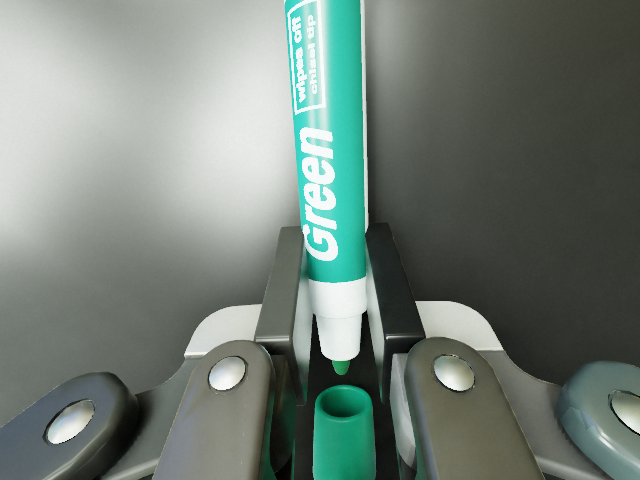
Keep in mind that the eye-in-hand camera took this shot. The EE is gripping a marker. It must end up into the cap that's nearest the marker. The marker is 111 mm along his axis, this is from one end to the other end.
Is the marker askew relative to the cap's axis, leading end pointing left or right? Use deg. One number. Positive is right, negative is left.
-1
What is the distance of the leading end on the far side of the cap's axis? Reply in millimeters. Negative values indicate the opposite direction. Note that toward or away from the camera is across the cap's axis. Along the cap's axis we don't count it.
3.0
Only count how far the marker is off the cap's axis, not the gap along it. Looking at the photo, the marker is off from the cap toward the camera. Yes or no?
No
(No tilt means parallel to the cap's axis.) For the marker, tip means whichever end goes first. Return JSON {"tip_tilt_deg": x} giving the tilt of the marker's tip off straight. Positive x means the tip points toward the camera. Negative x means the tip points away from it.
{"tip_tilt_deg": -5}
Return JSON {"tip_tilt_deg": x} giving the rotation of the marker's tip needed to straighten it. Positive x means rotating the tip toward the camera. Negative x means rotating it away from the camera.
{"tip_tilt_deg": 5}
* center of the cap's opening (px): (343, 401)
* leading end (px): (341, 372)
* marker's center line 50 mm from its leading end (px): (333, 200)
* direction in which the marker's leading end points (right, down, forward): [0.06, 0.98, 0.19]
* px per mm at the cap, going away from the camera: 2.3
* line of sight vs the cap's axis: 55°
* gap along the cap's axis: 7.0 mm
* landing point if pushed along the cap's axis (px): (343, 394)
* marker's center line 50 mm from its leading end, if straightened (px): (329, 201)
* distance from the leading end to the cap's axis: 3.0 mm
